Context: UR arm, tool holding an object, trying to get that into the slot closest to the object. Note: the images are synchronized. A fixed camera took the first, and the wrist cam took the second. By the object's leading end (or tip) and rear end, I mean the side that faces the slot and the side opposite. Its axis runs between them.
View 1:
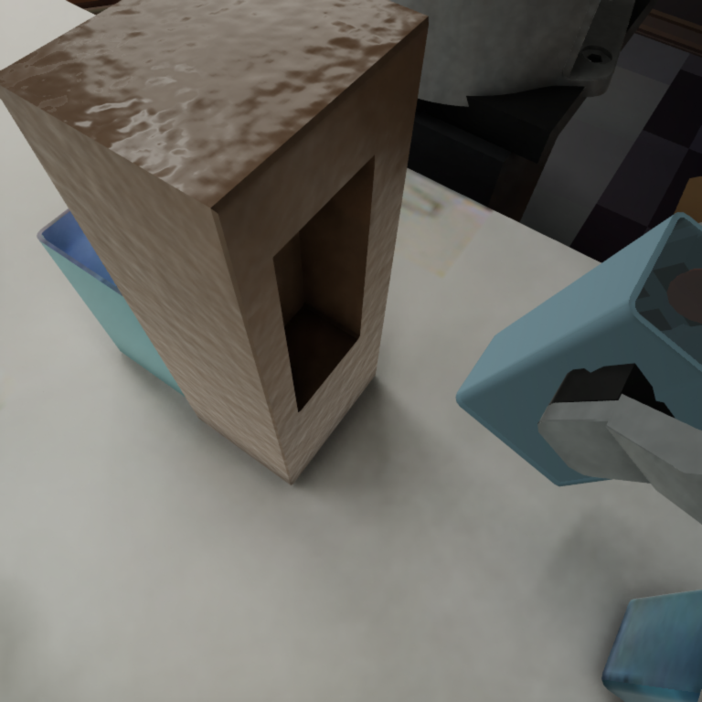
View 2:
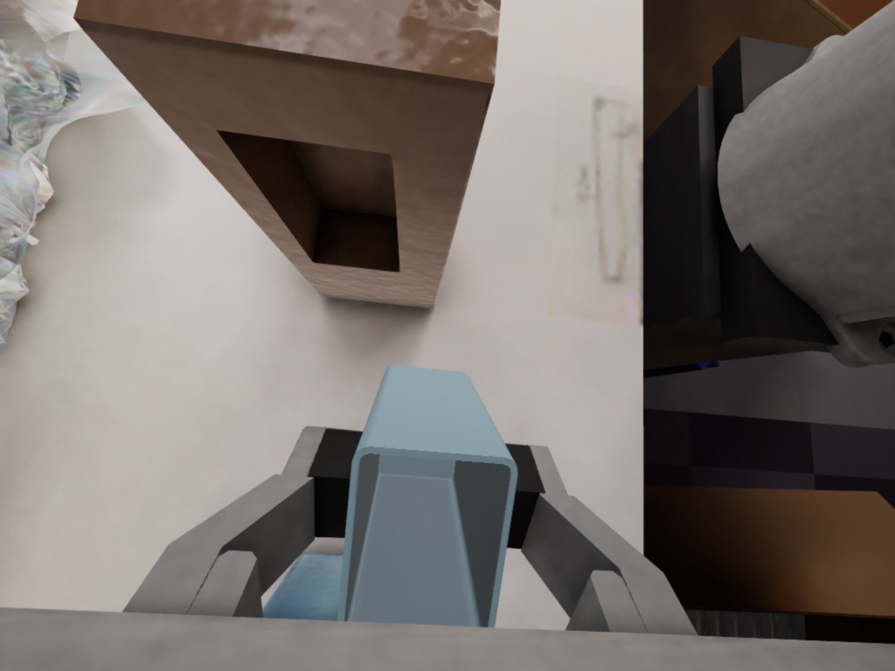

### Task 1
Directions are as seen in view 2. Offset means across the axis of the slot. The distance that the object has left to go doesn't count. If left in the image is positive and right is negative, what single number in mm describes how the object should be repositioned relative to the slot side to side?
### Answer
+29 mm

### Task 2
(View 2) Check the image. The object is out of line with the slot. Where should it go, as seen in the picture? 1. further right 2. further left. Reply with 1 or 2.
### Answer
2

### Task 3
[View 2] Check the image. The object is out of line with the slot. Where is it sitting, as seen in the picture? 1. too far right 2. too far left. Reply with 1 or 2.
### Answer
1

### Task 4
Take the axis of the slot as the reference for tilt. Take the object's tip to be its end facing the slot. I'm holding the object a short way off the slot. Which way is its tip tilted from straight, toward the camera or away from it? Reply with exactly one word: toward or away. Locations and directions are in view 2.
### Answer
toward

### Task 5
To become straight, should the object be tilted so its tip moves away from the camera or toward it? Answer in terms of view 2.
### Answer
It should be tilted so its tip moves away from the camera.

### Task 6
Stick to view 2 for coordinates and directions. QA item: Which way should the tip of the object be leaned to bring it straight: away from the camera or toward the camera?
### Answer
The tip should be leaned 17° away from the camera.

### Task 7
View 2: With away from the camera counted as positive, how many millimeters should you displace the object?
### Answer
-1 mm
